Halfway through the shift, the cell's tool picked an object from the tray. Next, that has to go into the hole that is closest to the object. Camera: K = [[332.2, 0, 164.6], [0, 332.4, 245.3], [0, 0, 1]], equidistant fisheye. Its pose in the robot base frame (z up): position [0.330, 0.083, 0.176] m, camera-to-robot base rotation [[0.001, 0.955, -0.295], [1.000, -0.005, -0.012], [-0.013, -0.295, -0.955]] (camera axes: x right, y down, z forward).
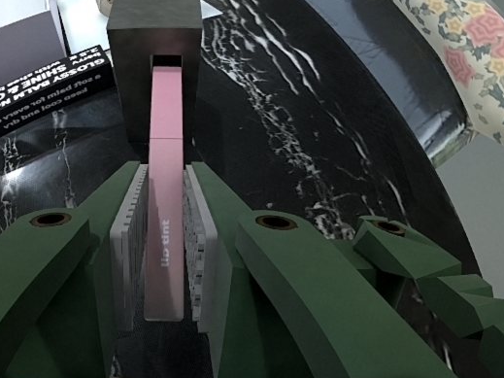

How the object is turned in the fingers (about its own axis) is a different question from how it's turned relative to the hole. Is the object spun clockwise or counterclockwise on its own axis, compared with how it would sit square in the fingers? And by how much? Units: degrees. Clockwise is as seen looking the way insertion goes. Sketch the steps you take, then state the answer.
Across its leading end, its midline runs from [153, 75] to [180, 75]
Square in the fingers, that would run from [153, 75] to [180, 75]
So it's rolled about 0°
Final answer: 0°
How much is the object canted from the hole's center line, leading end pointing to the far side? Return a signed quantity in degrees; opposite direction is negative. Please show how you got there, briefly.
If it were straight, the object would be seen about 44° from end-on
It's seen about 44° from end-on
Its rear end leans 44 - 44 = 0°
Final answer: 0
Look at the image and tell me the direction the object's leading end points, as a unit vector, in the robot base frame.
[-1.00, 0.01, 0.01]
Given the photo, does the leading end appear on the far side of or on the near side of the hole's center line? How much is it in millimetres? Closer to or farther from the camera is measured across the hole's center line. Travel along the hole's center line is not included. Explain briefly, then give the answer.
Leading end at [167, 75], hole at [166, 66]
Gap along the axis ≈ 1.6 mm
Pushed straight in, it lands at [167, 73]
Its miss has a component of 7.0 px to the far side
Scale that way ≈ 1.48 px/mm
Offset = 7.0 / 1.48 = 4.7 mm
Final answer: far side, 4.7 mm
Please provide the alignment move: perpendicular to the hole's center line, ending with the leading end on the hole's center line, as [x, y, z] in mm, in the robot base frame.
[0.0, -0.3, 4.7]
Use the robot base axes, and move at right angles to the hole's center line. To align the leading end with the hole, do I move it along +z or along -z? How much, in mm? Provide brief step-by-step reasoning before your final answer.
Move right ≈ -0.5 mm, along [0.03, 1.00, -0.03]
Move to the far side ≈ -4.7 mm, along [0.00, -0.03, -1.00]
z: -0.5 × -0.03 + -4.7 × -1.0 = 4.7 mm
Final answer: +z, 4.7 mm
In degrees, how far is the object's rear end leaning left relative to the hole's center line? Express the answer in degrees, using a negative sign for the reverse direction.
-1
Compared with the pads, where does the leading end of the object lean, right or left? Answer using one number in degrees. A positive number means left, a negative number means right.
0
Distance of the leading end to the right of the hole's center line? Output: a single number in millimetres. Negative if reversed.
0.5
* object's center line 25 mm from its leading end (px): [166, 114]
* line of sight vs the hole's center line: 42°
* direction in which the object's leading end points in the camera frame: [0.01, -0.96, 0.28]
